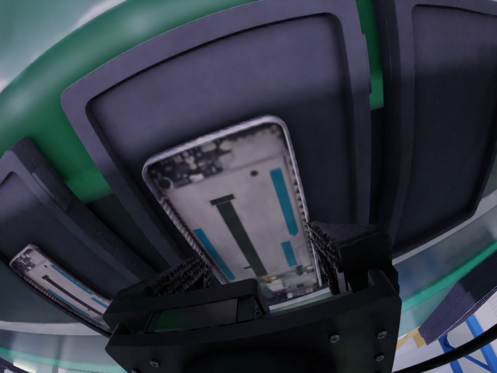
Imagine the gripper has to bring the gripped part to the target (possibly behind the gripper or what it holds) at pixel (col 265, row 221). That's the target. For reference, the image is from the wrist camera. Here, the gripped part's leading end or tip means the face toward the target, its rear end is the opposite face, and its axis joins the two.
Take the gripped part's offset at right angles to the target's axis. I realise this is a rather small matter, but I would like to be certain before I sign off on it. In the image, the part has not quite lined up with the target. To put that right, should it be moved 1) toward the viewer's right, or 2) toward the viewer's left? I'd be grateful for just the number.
1
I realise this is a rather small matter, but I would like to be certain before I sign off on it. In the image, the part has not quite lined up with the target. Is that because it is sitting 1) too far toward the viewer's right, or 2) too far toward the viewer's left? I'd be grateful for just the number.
2
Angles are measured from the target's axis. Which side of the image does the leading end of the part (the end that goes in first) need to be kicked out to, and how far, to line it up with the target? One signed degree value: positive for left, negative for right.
4°
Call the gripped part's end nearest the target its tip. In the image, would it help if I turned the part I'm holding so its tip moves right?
No
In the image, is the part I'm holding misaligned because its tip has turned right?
Yes
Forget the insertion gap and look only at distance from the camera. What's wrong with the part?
Too far from the camera.
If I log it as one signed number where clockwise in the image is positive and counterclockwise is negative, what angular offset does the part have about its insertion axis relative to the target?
-2°
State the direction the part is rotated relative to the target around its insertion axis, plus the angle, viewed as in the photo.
counterclockwise, 2°
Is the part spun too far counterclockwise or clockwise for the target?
Counterclockwise
